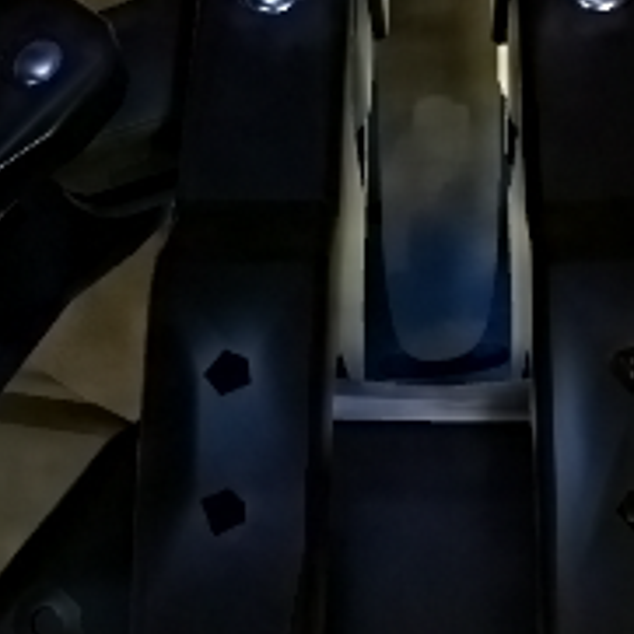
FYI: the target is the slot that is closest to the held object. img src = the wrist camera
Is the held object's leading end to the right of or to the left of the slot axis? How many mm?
left, 0.5 mm
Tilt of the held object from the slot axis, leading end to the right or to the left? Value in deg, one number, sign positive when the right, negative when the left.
0
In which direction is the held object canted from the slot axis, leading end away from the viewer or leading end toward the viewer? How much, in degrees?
toward, 5°
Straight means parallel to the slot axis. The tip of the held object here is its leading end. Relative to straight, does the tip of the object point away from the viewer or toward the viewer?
toward
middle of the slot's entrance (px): [444, 360]
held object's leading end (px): [441, 359]
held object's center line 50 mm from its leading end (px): [441, 112]
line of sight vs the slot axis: 35°
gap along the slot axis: 0.6 mm
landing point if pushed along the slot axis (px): [441, 361]
